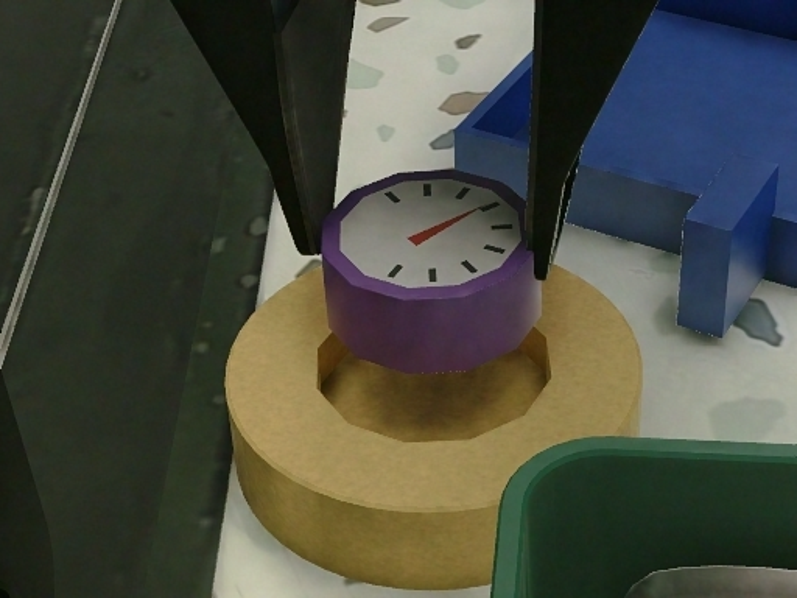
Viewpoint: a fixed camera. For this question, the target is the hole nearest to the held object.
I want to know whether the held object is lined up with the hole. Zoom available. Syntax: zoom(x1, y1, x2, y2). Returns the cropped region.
zoom(240, 40, 730, 530)
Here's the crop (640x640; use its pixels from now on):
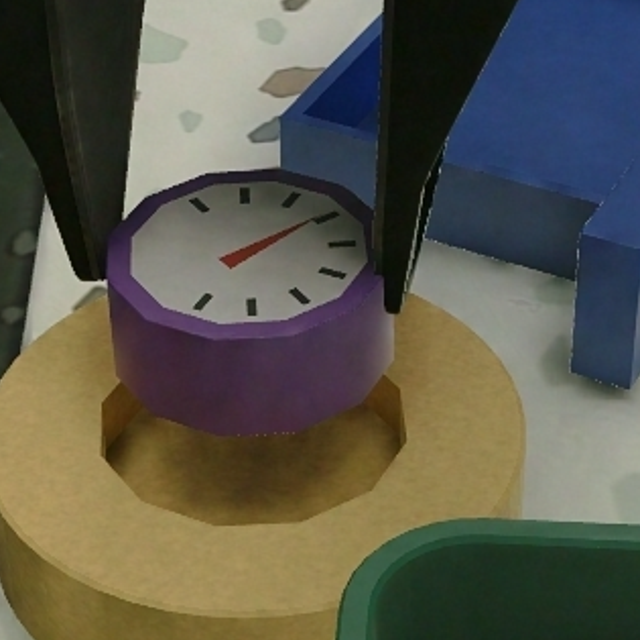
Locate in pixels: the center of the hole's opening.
(252, 421)
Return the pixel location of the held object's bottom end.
(253, 346)
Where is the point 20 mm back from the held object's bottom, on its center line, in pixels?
(248, 249)
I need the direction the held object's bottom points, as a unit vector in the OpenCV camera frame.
[0.05, 0.78, 0.62]
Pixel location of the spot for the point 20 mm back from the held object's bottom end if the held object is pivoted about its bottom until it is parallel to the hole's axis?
(249, 248)
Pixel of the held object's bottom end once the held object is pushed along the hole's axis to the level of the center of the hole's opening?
(255, 402)
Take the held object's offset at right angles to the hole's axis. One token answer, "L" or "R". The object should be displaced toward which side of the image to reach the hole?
L
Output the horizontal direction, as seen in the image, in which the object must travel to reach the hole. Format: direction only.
left
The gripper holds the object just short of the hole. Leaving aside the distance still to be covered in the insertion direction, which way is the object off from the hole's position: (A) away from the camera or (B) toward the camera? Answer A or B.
A
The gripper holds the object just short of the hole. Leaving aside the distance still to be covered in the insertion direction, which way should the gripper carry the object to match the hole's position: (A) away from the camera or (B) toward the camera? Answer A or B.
B
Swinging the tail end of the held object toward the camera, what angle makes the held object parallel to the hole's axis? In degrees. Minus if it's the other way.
0
